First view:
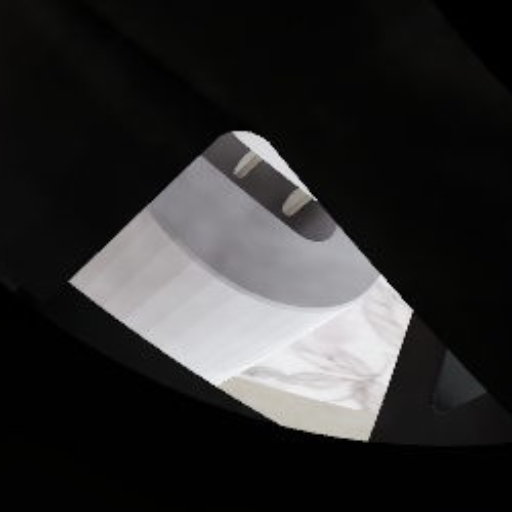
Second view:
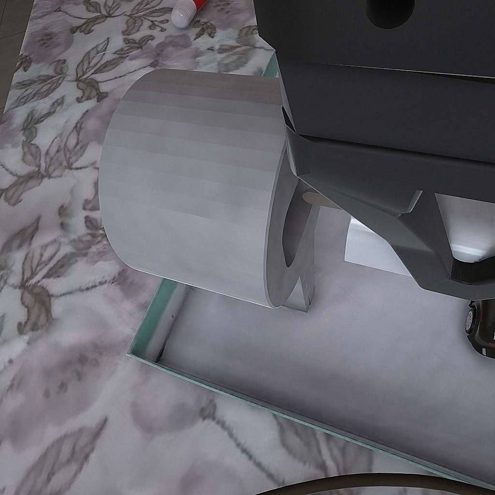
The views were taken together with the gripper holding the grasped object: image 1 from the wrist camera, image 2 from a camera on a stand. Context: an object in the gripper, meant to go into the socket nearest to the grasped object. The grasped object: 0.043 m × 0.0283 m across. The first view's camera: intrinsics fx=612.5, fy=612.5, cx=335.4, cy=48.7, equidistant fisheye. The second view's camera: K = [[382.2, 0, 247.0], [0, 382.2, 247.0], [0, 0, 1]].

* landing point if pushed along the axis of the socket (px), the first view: [253, 198]
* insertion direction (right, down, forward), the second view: [-0.92, -0.22, 0.31]
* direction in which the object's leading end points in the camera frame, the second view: [-0.93, -0.23, 0.30]
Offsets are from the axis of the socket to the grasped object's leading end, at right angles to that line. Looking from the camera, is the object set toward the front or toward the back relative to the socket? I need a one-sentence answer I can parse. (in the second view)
It is set toward the front.
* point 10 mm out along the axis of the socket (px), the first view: [293, 127]
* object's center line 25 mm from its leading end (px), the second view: [390, 193]
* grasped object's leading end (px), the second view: [308, 178]
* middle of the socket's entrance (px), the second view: [303, 201]
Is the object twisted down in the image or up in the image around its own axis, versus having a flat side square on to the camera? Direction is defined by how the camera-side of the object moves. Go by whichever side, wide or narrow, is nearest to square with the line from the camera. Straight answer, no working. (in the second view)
up
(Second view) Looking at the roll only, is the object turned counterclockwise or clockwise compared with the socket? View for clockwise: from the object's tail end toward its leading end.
counterclockwise
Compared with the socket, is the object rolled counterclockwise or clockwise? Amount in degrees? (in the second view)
2° counterclockwise
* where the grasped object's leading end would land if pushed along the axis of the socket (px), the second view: [299, 177]
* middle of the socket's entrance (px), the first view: [266, 153]
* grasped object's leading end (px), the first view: [261, 191]
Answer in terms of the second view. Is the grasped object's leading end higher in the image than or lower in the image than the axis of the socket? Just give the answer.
higher
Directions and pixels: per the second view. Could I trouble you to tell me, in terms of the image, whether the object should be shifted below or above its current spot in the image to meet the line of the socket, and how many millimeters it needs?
Below, 8 mm
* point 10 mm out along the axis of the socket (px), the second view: [331, 206]
